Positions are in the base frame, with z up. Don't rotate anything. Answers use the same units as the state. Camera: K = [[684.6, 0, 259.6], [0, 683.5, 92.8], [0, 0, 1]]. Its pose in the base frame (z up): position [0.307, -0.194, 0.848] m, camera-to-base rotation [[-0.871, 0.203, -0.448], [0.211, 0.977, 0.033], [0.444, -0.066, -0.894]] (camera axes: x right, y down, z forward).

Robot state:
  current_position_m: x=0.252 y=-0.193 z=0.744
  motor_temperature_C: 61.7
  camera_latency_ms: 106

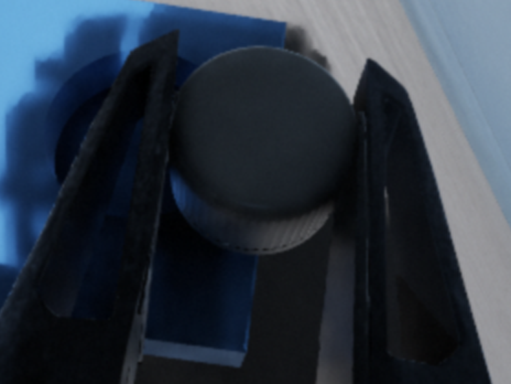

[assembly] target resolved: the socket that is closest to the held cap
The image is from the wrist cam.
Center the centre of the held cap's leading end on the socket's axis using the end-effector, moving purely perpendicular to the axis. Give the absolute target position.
x=0.267 y=-0.206 z=0.733
